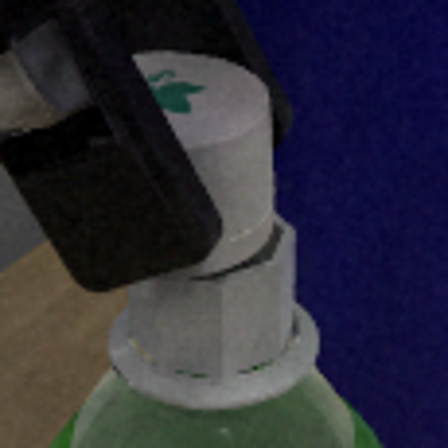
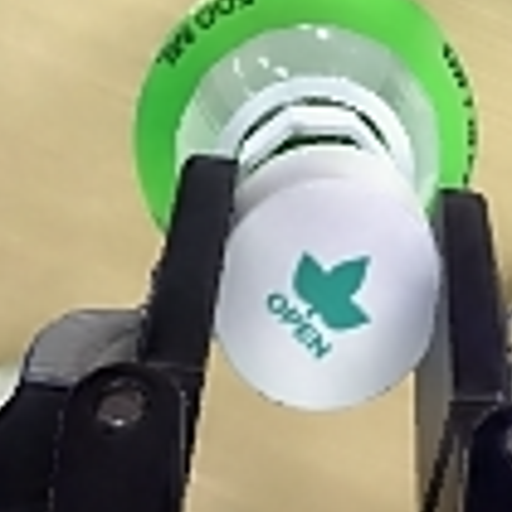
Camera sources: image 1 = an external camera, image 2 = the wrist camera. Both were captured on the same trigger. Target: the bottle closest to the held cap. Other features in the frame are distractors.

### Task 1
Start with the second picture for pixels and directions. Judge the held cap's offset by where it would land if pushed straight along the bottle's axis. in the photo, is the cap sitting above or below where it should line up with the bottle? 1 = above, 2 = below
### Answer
2
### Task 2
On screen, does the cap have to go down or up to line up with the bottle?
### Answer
Up
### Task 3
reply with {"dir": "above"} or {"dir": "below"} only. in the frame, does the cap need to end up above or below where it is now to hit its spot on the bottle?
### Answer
{"dir": "above"}
